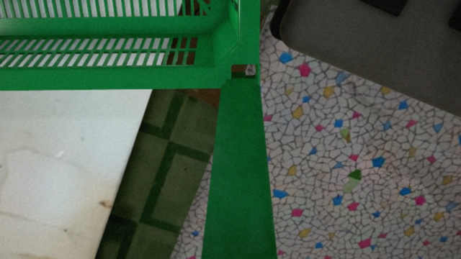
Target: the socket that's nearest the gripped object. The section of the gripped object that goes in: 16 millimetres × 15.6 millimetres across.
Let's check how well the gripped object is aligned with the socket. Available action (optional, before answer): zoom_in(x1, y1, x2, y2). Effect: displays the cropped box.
zoom_in(160, 40, 280, 160)
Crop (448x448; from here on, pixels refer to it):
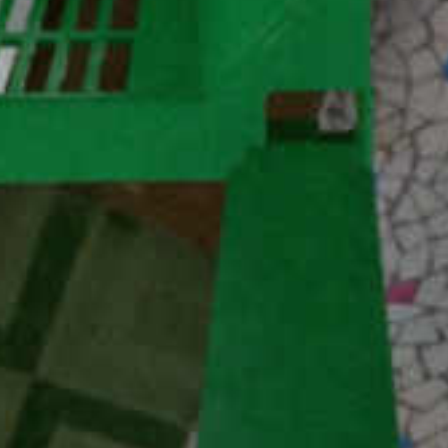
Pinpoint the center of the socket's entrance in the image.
(314, 138)
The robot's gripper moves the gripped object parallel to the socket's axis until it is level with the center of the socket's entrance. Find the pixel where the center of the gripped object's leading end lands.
(299, 112)
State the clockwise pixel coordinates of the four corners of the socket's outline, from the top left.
(264, 91), (365, 89), (363, 185), (265, 186)
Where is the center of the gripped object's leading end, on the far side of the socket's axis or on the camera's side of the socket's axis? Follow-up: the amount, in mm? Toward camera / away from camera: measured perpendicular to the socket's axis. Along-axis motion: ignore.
camera's side, 4.6 mm
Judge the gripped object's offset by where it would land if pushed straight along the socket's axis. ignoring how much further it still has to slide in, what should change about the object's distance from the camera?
make it farther
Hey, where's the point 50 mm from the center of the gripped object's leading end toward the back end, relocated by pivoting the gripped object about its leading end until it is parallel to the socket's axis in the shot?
(311, 364)
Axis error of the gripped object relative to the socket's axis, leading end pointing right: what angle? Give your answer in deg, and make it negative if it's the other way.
1.1
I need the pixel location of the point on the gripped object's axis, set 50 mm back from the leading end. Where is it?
(302, 368)
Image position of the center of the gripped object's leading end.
(303, 195)
